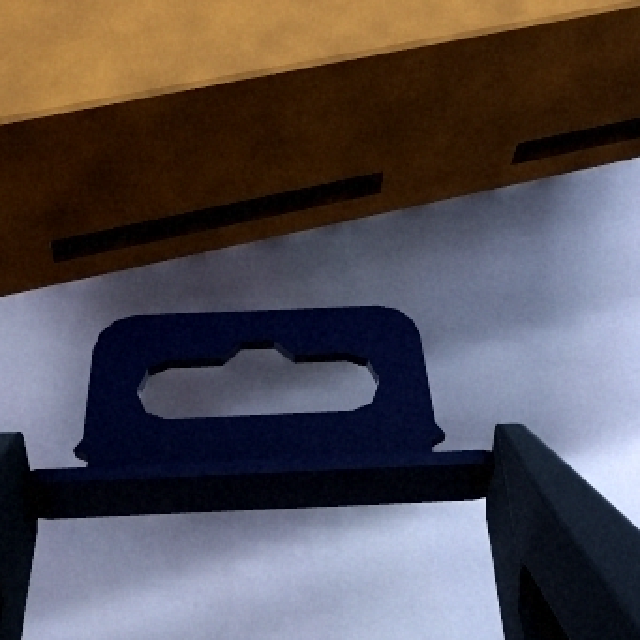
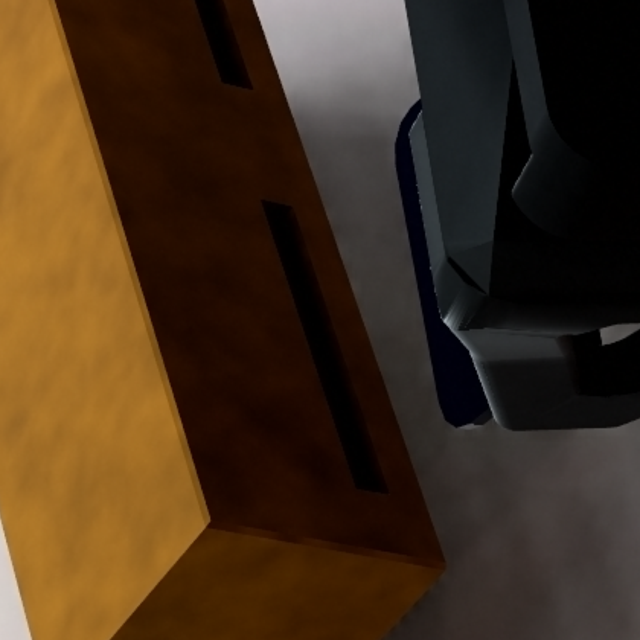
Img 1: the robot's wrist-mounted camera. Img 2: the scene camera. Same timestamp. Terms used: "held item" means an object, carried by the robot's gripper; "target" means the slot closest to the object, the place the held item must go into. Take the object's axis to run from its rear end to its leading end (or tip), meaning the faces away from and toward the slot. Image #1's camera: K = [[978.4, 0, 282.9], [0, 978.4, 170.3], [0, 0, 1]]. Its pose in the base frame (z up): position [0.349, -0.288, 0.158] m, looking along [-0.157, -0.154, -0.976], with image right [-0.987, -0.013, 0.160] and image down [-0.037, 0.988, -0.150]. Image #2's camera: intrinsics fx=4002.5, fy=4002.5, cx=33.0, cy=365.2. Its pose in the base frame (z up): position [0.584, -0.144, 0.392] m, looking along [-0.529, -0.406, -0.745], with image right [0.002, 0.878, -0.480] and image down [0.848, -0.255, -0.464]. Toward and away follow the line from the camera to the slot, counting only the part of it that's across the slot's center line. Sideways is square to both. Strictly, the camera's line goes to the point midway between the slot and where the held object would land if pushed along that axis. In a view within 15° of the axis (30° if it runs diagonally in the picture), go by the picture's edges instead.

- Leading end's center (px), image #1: x=256, y=314
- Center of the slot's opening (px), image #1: x=222, y=216
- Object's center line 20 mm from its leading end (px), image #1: x=260, y=457
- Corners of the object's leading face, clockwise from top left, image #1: x=109, y=316, x=402, y=304, x=401, y=312, x=111, y=324
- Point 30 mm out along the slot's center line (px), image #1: x=285, y=427
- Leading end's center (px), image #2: x=423, y=283
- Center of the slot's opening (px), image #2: x=323, y=343
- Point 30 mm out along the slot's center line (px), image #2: x=466, y=173
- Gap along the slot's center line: 10.9 mm
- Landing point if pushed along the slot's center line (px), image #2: x=372, y=342
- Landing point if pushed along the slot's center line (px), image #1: x=236, y=246
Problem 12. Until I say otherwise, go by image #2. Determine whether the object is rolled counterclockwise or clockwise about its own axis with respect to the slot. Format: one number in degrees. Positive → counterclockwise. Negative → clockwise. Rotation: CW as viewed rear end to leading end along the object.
1
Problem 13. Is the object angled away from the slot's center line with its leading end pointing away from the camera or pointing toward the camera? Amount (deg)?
Away, 13 deg
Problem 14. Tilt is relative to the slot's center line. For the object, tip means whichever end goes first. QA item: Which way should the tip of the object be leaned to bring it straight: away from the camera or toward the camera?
The tip should be leaned 13° toward the camera.
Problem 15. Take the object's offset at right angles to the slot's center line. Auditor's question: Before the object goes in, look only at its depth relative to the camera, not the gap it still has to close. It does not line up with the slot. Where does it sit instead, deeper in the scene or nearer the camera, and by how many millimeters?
Deeper in the scene, 6.5 mm
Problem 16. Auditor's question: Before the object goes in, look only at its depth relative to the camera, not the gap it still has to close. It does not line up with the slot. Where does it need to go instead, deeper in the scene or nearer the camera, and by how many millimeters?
Nearer the camera, 6.5 mm
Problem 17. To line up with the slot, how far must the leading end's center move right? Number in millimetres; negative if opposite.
-4.3
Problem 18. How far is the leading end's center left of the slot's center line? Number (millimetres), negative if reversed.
-4.3
